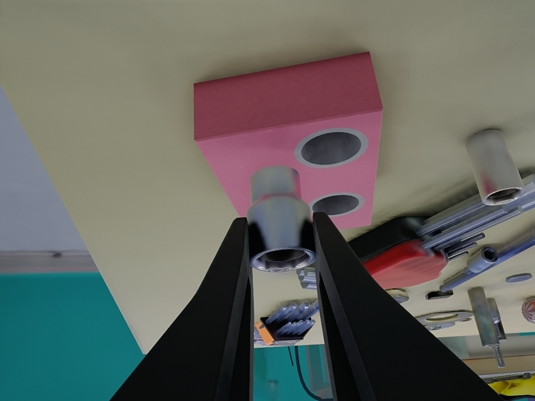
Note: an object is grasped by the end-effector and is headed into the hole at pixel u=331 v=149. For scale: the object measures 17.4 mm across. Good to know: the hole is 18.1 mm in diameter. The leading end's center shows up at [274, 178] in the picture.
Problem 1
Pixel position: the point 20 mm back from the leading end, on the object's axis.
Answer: [281, 243]

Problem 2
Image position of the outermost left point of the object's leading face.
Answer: [249, 182]

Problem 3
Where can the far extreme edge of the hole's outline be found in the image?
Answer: [331, 164]

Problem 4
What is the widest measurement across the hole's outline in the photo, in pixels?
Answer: 61 px

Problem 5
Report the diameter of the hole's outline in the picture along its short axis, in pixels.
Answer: 31 px

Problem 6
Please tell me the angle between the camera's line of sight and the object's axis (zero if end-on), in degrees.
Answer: 59 deg

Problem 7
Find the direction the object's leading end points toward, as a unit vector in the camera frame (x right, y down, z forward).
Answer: [-0.08, -0.88, 0.47]

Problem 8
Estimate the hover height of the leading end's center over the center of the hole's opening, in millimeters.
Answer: 10 mm

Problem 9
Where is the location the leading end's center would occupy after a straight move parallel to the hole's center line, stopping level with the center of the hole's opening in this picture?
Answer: [271, 147]

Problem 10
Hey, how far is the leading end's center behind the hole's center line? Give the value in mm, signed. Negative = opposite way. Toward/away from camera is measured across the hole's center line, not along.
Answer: -6

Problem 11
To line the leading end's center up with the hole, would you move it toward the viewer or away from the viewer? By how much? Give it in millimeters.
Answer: Away, 6 mm

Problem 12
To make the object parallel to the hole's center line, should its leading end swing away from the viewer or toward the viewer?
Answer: Toward

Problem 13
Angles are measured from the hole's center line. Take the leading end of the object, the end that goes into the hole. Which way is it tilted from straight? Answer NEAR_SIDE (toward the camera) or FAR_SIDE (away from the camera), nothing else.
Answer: FAR_SIDE

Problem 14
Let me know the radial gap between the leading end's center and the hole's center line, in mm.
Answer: 18 mm
